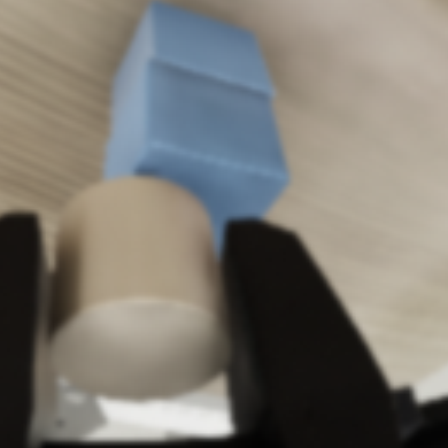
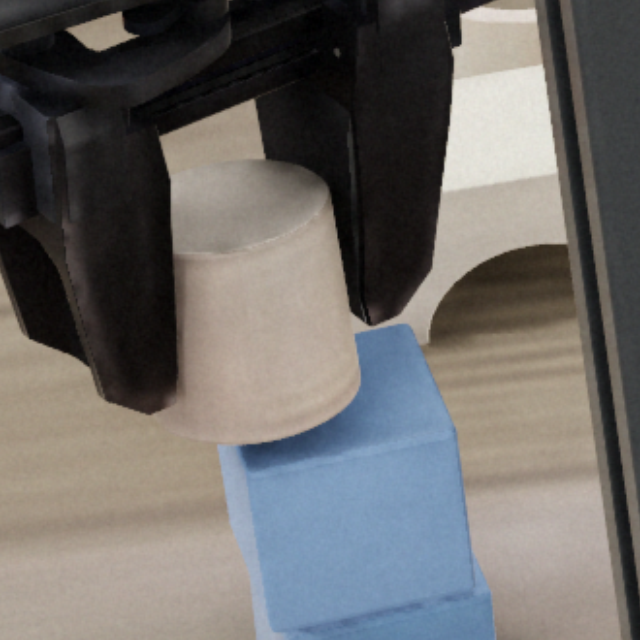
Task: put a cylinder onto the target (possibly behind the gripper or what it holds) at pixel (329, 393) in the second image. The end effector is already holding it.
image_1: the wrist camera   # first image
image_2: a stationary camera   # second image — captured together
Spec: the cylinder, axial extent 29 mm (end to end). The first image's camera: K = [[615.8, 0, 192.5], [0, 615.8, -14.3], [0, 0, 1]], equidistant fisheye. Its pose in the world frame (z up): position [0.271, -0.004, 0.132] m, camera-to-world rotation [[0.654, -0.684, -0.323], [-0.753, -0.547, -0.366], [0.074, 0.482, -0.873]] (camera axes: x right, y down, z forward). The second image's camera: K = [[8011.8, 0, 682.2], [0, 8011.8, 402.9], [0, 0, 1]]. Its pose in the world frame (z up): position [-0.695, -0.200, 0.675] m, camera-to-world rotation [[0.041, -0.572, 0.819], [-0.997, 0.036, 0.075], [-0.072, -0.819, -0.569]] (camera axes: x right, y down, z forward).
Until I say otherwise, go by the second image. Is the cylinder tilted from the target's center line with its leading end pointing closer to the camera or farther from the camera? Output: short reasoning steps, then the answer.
If it were straight, the cylinder would be seen about 56° from end-on
It's seen about 63° from end-on
Its back end leans 63 - 56 = 7° farther from the camera, so its leading end points closer to the camera
Final answer: Closer
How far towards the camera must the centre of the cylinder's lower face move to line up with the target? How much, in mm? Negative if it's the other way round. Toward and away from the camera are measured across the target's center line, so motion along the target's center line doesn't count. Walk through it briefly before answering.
The second image: leading end at x=257, y=397, target at x=329, y=393
The first image: leading end at x=134, y=232, target at x=192, y=213
Let g be the gap along the axis, d the offset away from the second image's camera, and s the offset to the right in the second image
s ≈ -9.8 mm
In the second image it looks 0.7 mm out along the axis: 0.83 g + 0.56 d = 0.7
In the first image it looks 2.7 mm out along the axis: 0.77 g - 0.52 d + 0.38 s = 2.7
Solving: g = 4.6 mm, d = -5.6 mm
Final answer: -5.6
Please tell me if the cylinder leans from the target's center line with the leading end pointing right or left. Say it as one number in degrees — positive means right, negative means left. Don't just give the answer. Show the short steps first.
Leading end at x=257, y=397
20 mm back along its center line: x=234, y=266
If it were straight, that would be at x=242, y=275
The difference has a component of 6.5 px left
At about 7.42 px/mm, that's 6.5 / 7.42 = 0.9 mm
Its back end leans asin(0.9 / 20) = 3° that way, so its leading end points right
Final answer: +3
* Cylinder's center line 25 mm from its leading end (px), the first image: x=139, y=337
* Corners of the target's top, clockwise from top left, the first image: x=147, y=145, x=294, y=181, x=228, y=265, x=97, y=238
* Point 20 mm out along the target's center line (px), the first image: x=201, y=298
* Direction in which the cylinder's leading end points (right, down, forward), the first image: [-0.11, -0.36, 0.93]
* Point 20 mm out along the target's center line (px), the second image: x=315, y=272
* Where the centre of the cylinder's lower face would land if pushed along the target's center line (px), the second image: x=260, y=425
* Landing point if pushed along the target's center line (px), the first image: x=134, y=213
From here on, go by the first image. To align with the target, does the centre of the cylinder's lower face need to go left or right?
Right
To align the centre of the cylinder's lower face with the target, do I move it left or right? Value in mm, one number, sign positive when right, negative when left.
+11.3
